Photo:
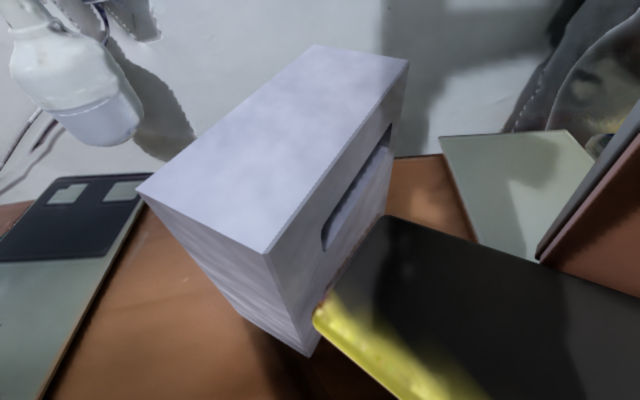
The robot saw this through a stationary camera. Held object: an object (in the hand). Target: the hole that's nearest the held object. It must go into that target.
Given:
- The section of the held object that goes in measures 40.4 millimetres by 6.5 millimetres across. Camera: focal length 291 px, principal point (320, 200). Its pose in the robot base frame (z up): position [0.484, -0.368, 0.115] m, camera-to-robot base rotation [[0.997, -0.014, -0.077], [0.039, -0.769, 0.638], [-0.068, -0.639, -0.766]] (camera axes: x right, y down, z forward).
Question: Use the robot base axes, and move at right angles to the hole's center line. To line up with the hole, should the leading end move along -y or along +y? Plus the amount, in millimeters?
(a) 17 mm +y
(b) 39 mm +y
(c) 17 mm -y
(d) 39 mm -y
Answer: a
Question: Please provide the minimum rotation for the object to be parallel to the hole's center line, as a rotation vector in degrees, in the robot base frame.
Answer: [3, 5, 6]
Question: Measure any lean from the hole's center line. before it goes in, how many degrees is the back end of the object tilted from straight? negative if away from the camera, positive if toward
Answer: +9°
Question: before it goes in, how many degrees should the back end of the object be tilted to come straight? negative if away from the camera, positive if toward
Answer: -9°
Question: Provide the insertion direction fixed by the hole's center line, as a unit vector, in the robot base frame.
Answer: [-0.89, 0.46, 0.00]
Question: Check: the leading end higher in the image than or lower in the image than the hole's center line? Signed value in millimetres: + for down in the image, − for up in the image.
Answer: 22
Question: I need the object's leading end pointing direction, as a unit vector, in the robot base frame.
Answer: [-0.83, 0.55, -0.11]
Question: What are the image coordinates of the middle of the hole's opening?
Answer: (361, 181)
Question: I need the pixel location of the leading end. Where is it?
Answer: (348, 263)
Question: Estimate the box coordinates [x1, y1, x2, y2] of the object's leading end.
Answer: [305, 210, 380, 325]
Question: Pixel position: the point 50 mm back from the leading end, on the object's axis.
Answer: (573, 382)
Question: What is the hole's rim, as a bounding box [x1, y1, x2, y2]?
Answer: [320, 119, 393, 256]
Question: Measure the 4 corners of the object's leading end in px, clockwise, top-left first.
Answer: (380, 210), (380, 224), (310, 325), (305, 315)
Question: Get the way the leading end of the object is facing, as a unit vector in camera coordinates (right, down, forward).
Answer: [-0.80, -0.34, 0.50]
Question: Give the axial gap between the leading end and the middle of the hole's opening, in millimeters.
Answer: 5 mm
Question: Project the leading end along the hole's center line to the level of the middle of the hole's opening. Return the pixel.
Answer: (331, 255)
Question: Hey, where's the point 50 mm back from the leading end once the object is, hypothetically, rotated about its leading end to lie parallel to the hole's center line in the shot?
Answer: (562, 362)
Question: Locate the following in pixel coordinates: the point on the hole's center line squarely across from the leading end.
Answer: (378, 187)
